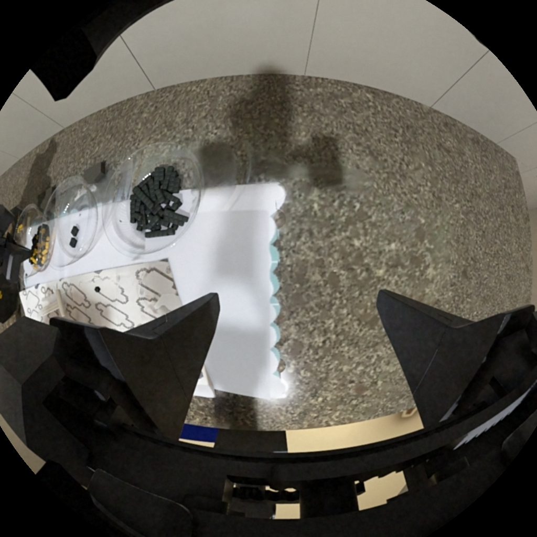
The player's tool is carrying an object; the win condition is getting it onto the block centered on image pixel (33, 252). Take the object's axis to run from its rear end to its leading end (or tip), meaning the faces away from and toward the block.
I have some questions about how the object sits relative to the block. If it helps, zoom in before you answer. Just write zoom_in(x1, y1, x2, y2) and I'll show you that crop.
zoom_in(0, 200, 100, 300)
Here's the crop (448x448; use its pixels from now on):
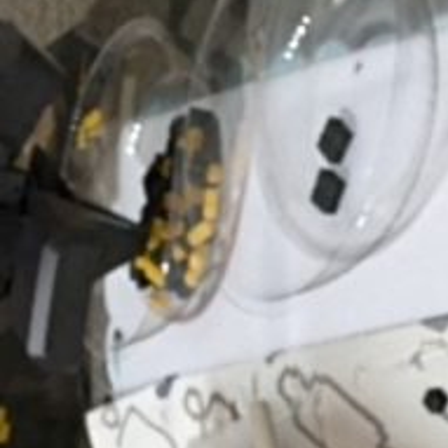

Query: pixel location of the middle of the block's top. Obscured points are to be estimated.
(150, 234)

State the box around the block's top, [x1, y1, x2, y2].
[146, 219, 155, 248]

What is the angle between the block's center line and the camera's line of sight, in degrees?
63

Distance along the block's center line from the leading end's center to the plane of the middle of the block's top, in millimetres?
5.0 mm

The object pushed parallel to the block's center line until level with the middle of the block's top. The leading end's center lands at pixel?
(154, 236)

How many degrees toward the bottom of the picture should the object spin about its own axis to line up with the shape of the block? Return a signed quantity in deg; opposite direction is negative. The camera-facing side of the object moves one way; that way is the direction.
-17

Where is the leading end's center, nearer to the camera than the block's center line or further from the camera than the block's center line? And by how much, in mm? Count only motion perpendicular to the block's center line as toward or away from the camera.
Unclear from this view: somewhere between 10.0 mm nearer and 4.0 mm further. A closer look or another angle would help.
